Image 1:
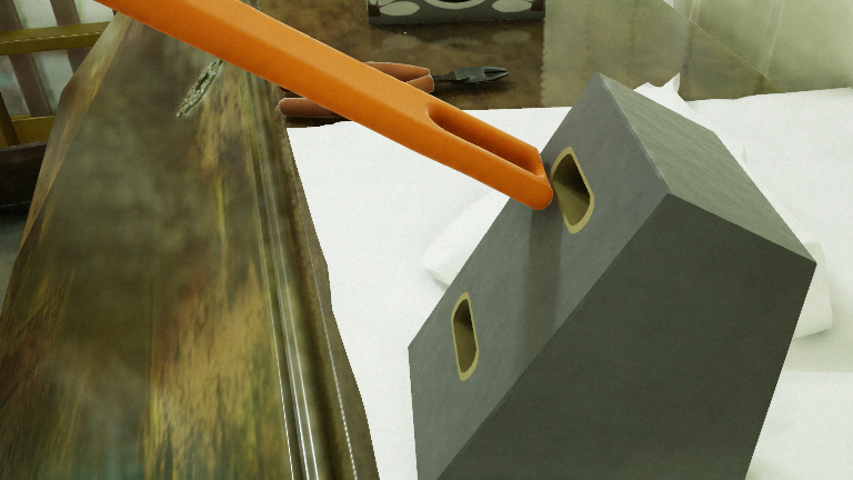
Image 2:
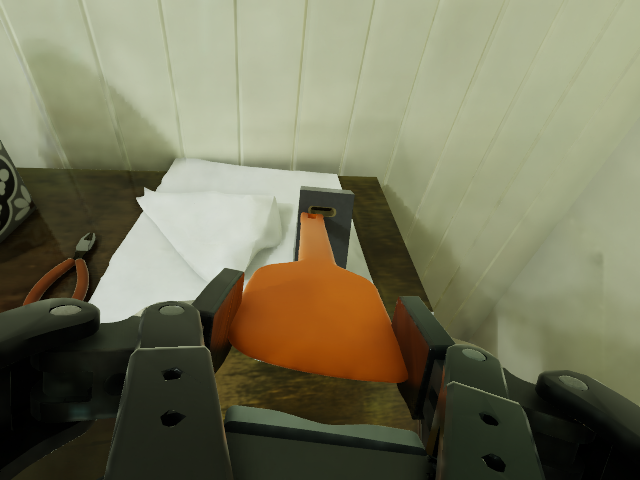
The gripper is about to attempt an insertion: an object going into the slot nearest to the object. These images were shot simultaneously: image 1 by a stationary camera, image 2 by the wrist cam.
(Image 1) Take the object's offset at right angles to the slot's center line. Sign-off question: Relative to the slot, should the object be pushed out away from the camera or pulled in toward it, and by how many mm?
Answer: In toward the camera, 10.8 mm
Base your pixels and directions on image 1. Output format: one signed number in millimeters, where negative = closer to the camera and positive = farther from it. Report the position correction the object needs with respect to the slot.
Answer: -10.8
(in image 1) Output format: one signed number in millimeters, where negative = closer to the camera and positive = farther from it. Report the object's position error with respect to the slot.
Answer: 10.8
